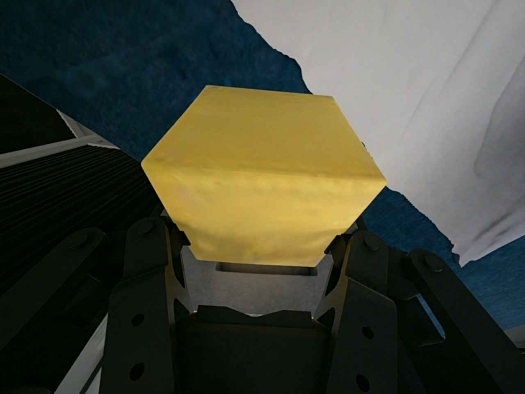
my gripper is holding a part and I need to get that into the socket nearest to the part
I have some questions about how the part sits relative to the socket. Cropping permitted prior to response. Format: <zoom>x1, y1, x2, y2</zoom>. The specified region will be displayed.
<zoom>100, 60, 400, 360</zoom>
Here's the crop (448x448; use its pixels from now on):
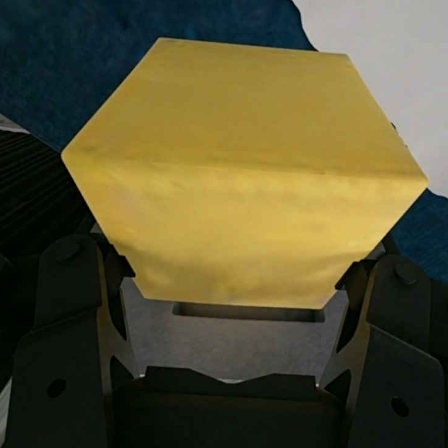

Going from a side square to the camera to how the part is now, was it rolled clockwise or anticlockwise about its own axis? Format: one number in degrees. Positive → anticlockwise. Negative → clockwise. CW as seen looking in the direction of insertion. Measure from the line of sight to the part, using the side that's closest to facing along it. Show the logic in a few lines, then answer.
Across its leading end, its midline runs from (165, 227) to (310, 238)
Square to the camera, that would run from (165, 226) to (310, 239)
So it's rolled about 1° anticlockwise
Answer: 1

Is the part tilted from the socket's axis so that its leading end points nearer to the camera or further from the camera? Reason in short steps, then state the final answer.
Leading end at (238, 232)
50 mm back along its center line: (246, 147)
If it were straight, that would be at (243, 161)
The difference has a component of 15.4 px further from the camera
At about 2.21 px/mm, that's 15.4 / 2.21 = 7.0 mm
Its tail end leans asin(7.0 / 50) = 8° that way, so its leading end points nearer to the camera
Answer: Nearer

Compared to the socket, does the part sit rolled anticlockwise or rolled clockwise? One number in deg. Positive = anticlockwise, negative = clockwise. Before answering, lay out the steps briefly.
Across its leading end, its midline runs from (165, 227) to (310, 238)
Matched to the socket, that would run from (164, 227) to (310, 237)
So it's rolled about 0°
Answer: 0

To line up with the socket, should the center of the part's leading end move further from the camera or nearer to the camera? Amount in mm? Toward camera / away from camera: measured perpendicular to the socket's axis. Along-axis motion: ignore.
4.5 mm further

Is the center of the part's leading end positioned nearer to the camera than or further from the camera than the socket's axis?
Nearer
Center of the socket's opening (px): (251, 248)
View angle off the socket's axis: 24°
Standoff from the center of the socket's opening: 26.1 mm
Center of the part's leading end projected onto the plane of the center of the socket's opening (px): (236, 253)
